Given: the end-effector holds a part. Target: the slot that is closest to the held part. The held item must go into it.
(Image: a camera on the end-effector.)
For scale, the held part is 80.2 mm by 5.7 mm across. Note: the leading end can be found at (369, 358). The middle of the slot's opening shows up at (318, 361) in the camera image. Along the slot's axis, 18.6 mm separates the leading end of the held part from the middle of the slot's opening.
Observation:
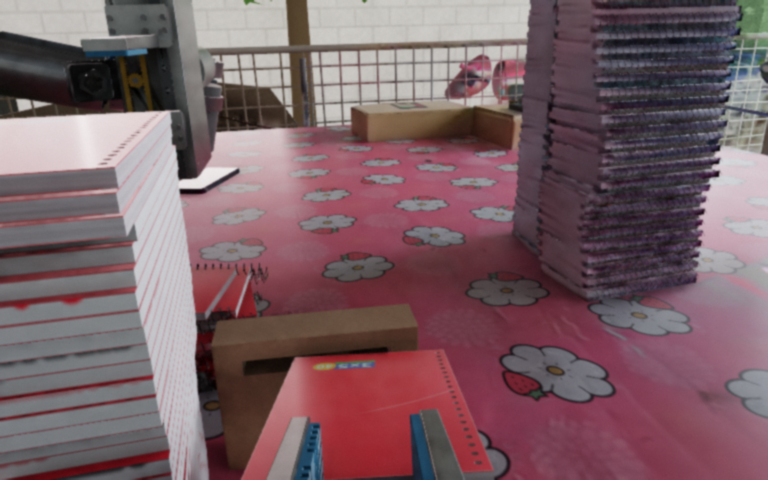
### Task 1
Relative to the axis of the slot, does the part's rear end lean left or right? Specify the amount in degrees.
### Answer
Left, 6 degrees
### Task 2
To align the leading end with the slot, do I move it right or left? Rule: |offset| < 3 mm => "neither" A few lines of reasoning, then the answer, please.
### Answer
Leading end at (369, 358), slot at (318, 361)
Gap along the axis ≈ 18.6 mm
Pushed straight in, it lands at (365, 341)
Its miss has a component of 49.6 px right
Scale that way ≈ 1.77 px/mm
Offset = 49.6 / 1.77 = 28.0 mm
Final answer: Left
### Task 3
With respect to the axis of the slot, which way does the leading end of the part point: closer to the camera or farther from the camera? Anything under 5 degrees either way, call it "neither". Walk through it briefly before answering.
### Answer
If it were straight, the part would be seen about 32° from end-on
It's seen about 18° from end-on
Its rear end leans 32 - 18 = 14° closer to the camera, so its leading end points farther from the camera
Final answer: Farther
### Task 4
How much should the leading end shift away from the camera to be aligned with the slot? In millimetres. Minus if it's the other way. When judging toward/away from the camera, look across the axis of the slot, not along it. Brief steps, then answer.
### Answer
Leading end at (369, 358), slot at (318, 361)
Gap along the axis ≈ 18.6 mm
Pushed straight in, it lands at (365, 341)
Its miss has a component of 11.0 px closer to the camera
Scale that way ≈ 1.54 px/mm
Offset = 11.0 / 1.54 = 7.1 mm
Final answer: 7.1
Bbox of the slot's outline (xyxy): [241, 346, 391, 376]
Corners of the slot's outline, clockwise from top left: (241, 361), (390, 346), (391, 360), (243, 376)
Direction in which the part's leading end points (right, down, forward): [-0.02, -0.10, 0.99]
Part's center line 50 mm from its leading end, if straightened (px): (383, 415)
